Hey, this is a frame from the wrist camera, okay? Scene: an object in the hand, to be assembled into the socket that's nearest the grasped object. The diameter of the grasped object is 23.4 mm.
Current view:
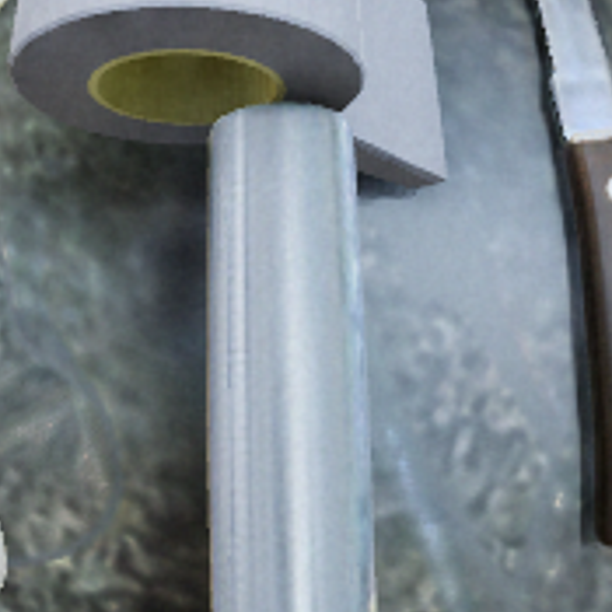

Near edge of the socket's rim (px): (179, 53)

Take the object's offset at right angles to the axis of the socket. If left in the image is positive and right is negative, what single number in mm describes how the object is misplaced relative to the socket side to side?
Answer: -15.1 mm

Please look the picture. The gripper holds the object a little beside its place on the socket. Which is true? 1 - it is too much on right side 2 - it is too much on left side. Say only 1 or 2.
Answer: 1
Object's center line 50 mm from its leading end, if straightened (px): (290, 445)
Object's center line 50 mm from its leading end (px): (289, 448)
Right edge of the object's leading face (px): (351, 132)
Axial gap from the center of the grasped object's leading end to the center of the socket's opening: 4.7 mm
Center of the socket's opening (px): (186, 92)
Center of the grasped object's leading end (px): (280, 132)
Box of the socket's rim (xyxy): [96, 53, 277, 122]

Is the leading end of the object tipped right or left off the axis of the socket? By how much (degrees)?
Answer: Right, 0.6 degrees
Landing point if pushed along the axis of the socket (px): (280, 106)

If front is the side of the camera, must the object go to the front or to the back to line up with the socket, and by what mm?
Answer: To the front, 6.3 mm.

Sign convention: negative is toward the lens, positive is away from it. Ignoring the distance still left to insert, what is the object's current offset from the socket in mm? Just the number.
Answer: 6.3

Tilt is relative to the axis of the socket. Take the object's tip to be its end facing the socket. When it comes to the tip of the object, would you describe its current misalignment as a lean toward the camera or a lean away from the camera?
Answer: Away

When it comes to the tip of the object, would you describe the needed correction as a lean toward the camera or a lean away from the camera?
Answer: Toward
